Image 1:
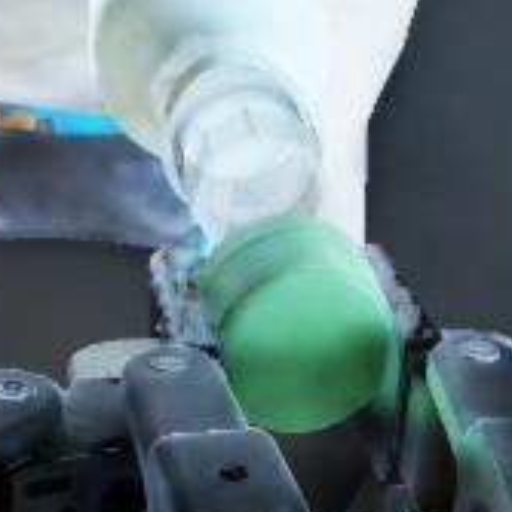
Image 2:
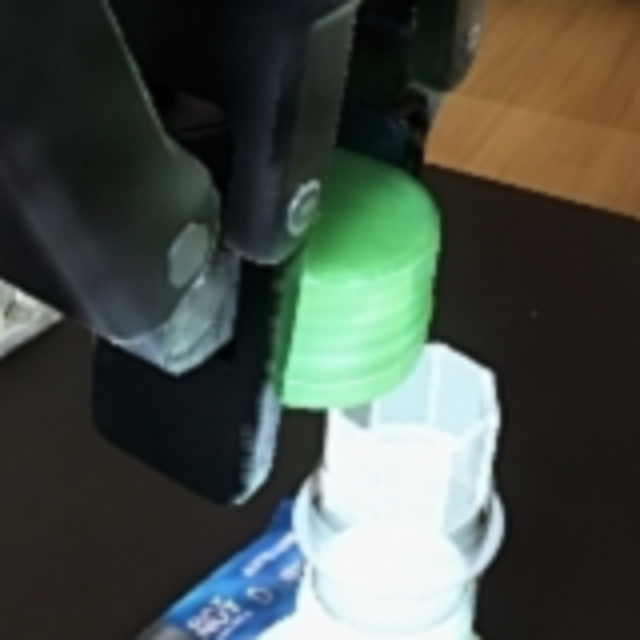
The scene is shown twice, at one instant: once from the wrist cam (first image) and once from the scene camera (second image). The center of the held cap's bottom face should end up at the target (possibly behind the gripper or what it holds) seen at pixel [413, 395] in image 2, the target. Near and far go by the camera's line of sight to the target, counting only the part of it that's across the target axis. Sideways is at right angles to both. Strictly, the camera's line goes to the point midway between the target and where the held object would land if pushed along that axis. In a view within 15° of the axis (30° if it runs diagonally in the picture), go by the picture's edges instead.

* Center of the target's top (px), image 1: [263, 201]
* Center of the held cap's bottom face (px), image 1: [282, 296]
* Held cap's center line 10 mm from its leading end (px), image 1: [294, 329]
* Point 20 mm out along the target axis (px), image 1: [286, 269]
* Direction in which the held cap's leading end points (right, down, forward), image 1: [0.01, -0.40, 0.92]
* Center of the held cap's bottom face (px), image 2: [313, 331]
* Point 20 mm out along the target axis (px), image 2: [426, 248]
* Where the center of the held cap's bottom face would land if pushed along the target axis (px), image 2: [311, 374]
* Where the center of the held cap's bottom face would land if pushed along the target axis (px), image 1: [275, 274]
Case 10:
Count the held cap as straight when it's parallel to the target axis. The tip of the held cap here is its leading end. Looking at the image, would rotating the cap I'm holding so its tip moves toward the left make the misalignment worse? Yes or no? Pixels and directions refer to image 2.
Yes
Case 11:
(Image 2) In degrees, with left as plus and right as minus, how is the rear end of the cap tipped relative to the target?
-3°
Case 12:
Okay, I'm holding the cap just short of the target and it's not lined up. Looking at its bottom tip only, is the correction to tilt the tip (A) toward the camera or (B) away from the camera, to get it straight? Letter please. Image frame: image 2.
A
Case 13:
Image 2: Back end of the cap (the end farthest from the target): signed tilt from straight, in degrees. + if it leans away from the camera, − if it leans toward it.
-2°
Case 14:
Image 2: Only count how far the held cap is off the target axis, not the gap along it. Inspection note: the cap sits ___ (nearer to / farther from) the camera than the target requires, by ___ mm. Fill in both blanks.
Farther from, 3 mm
